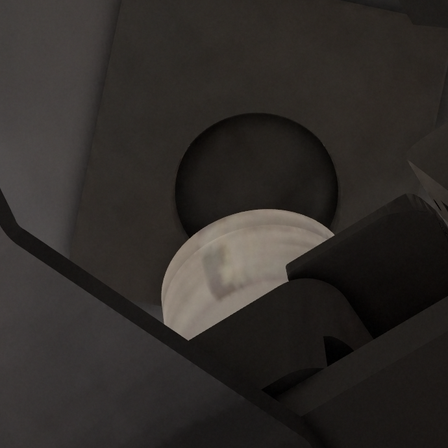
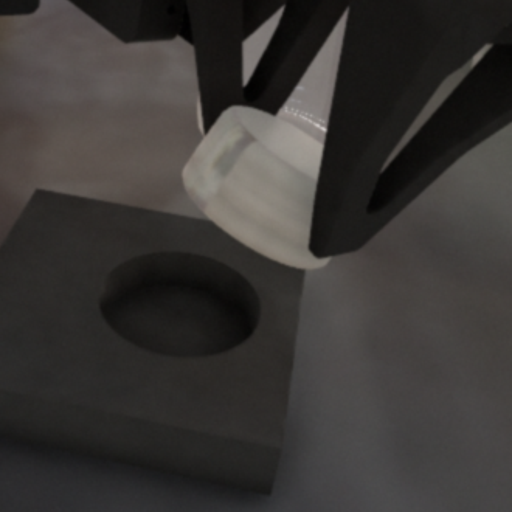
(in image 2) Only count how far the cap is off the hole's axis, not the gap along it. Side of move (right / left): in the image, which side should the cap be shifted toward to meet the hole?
Left
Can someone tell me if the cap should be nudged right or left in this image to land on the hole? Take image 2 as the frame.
It should be nudged left.
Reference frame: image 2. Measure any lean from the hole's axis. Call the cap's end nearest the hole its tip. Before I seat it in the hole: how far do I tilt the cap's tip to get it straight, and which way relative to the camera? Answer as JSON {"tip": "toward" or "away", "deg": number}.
{"tip": "away", "deg": 12.2}
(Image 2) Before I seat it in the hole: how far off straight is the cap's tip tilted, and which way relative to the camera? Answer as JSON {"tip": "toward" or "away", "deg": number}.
{"tip": "toward", "deg": 12.2}
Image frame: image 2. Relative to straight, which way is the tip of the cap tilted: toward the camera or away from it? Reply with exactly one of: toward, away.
toward
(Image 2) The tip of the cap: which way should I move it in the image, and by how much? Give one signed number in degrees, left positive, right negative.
-22.9°
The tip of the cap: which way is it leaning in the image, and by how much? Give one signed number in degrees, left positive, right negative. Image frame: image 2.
22.9°
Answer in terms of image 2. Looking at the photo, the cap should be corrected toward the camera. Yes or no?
Yes
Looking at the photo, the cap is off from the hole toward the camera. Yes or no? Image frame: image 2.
No
